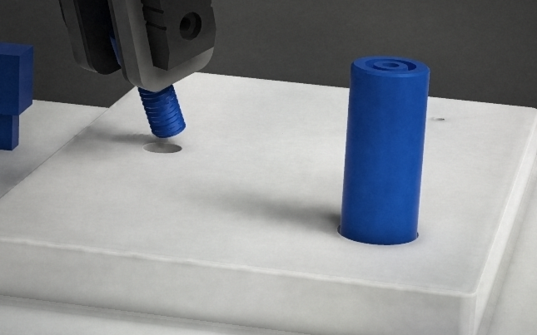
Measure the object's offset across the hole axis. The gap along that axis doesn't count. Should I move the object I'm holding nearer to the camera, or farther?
I should move it nearer.
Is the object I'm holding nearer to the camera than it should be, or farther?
It's farther than it should be.
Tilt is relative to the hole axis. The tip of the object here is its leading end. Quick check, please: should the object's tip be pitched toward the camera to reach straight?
Yes
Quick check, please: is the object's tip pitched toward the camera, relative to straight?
No
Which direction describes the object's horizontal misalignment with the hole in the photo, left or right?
Right
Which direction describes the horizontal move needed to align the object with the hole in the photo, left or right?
Left
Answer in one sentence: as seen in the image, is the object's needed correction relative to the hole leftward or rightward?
Its needed correction is leftward.
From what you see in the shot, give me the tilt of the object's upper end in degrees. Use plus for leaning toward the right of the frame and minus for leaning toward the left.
-17°
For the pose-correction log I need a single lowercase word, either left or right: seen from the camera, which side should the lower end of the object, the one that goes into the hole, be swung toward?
left
